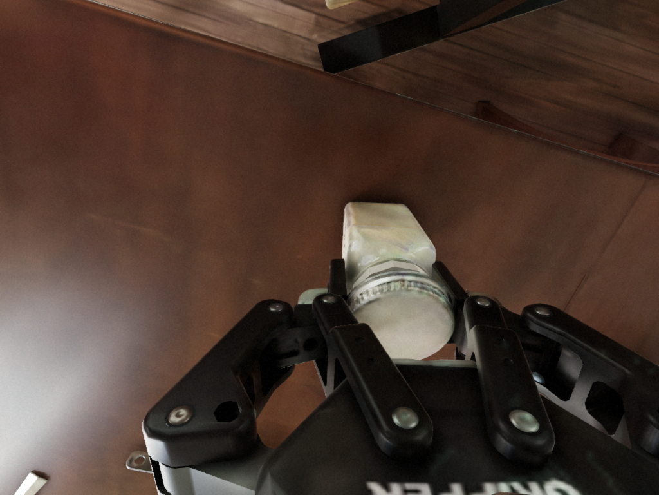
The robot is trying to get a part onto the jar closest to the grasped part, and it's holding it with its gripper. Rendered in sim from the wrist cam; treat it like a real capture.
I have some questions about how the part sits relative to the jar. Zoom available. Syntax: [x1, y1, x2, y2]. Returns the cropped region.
[320, 250, 480, 410]
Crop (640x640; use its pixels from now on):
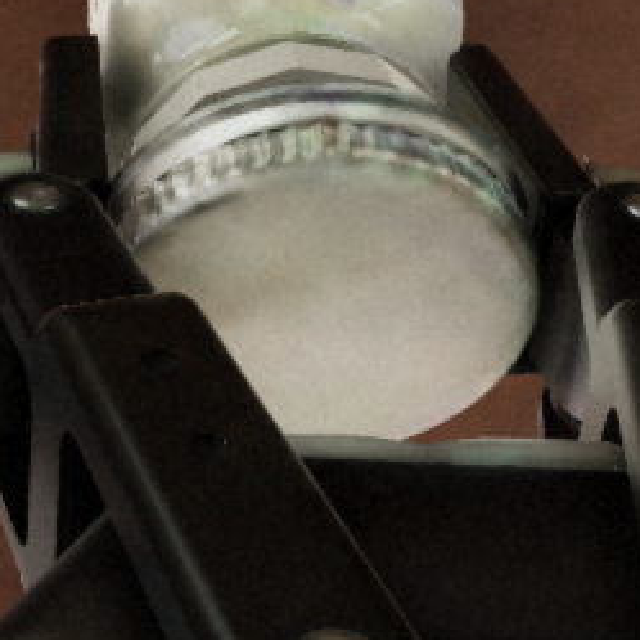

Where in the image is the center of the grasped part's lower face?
[304, 248]

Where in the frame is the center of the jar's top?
[301, 232]

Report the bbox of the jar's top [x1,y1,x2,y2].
[122, 70, 480, 380]

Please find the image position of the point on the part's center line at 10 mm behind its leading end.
[318, 323]

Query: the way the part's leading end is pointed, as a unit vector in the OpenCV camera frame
[0.02, -0.57, 0.82]

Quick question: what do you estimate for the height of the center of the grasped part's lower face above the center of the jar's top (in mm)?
5.7 mm

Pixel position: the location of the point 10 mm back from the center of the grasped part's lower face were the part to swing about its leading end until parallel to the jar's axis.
[320, 305]

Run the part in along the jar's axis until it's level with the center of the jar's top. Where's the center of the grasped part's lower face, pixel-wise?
[295, 218]

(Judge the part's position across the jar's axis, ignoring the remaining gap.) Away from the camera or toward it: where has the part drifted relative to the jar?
Toward it

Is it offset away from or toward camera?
Toward

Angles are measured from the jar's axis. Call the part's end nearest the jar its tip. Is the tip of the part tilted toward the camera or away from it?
toward

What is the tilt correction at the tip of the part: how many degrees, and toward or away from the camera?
12° away from the camera

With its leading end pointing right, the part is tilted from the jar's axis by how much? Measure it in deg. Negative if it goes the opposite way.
4

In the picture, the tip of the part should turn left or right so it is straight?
left
